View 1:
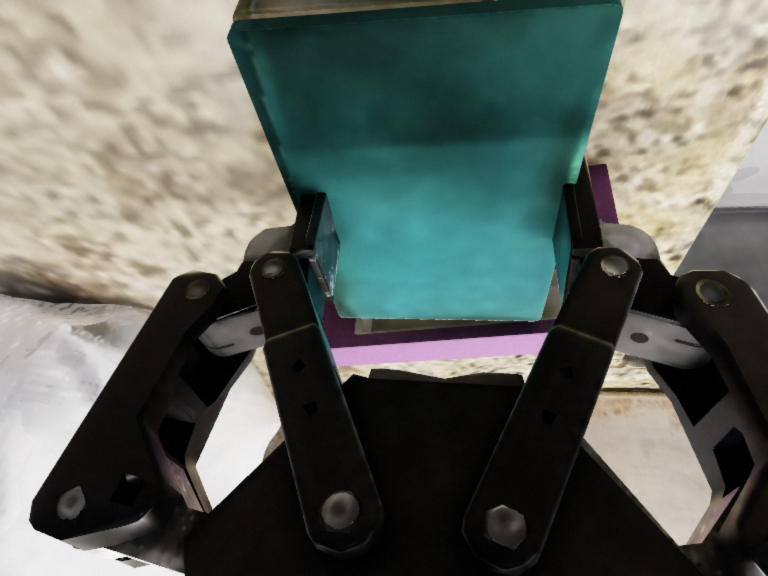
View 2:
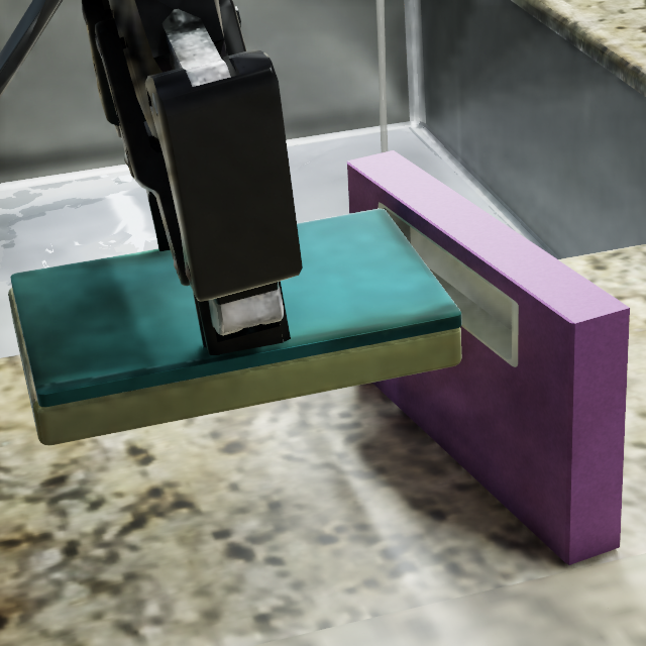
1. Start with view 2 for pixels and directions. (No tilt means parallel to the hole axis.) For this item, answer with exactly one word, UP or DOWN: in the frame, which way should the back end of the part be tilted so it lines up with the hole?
DOWN
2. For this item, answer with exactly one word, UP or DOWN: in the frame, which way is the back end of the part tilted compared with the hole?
UP
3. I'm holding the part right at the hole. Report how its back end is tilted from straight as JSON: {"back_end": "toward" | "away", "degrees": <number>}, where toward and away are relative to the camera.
{"back_end": "away", "degrees": 10}
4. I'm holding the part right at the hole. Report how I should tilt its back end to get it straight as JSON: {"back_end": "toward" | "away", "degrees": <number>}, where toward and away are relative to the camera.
{"back_end": "toward", "degrees": 10}
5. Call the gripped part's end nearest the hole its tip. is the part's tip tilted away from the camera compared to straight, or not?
no
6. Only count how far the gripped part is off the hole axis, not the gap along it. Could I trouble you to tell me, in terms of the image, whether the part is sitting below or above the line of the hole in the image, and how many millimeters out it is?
Above, 1.1 mm
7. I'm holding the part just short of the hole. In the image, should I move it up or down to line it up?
down
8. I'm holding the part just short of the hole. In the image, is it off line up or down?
up
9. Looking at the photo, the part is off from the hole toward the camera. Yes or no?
Yes
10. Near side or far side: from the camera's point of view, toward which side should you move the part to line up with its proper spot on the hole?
Far side
